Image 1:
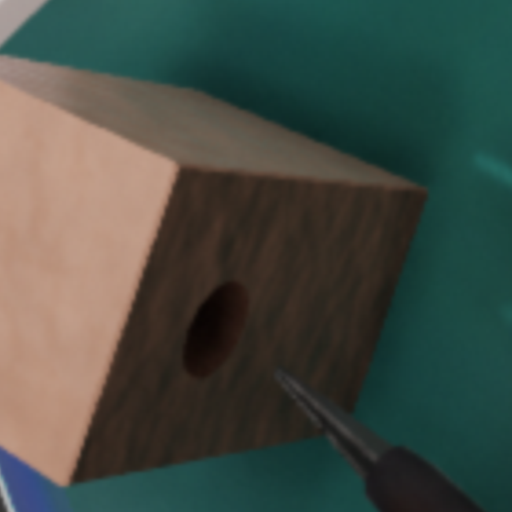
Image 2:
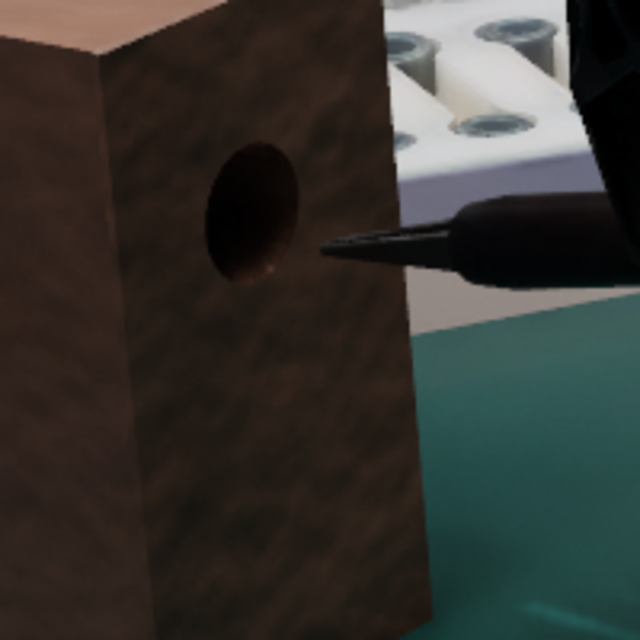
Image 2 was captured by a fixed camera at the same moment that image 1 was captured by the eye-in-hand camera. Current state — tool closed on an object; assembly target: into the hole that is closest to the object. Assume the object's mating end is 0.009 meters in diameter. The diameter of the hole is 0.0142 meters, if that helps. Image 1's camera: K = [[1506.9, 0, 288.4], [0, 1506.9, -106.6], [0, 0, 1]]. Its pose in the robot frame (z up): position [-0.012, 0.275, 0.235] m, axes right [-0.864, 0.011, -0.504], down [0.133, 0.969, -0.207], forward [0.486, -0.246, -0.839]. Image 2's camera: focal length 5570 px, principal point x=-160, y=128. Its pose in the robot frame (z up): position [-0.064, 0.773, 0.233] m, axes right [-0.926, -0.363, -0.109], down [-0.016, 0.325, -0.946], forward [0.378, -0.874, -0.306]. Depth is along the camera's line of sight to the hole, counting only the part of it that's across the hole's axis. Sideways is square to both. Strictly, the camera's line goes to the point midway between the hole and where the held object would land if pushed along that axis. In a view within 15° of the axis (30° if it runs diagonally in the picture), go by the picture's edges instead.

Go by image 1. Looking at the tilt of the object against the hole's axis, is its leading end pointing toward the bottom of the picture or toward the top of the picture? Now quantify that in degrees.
up, 11°
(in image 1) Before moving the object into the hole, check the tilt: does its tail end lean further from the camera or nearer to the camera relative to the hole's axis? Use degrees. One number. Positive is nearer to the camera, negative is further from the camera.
+11
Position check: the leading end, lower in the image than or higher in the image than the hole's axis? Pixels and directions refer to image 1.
lower
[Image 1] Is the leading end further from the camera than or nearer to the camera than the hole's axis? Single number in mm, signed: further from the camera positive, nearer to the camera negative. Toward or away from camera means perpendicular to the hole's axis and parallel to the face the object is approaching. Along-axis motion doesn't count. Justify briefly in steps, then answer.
Image 1: leading end at x=277, y=370, hole at x=216, y=329
Image 2: leading end at x=324, y=248, hole at x=252, y=213
Let g be the gap along the axis, d the offset away from image 1's camera, and s the offset downward in image 1
s ≈ 0.9 mm
In image 1 it looks 9.8 mm out along the axis: 0.87 g + 0.49 d = 9.8
In image 2 it looks 2.0 mm across the axis (down is positive): 0.99 d + 0.15 s = 2.0
Solving: g = 10.2 mm, d = 1.9 mm
So: +1.9
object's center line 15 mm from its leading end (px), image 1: x=348, y=435
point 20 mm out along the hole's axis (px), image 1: x=334, y=392
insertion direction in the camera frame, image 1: [-0.80, -0.26, 0.54]
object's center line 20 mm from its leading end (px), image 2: x=459, y=243
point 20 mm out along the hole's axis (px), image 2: x=410, y=245
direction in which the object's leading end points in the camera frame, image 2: [-0.56, 0.04, 0.83]
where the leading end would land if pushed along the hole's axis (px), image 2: x=244, y=232
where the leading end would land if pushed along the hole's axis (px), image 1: x=219, y=338
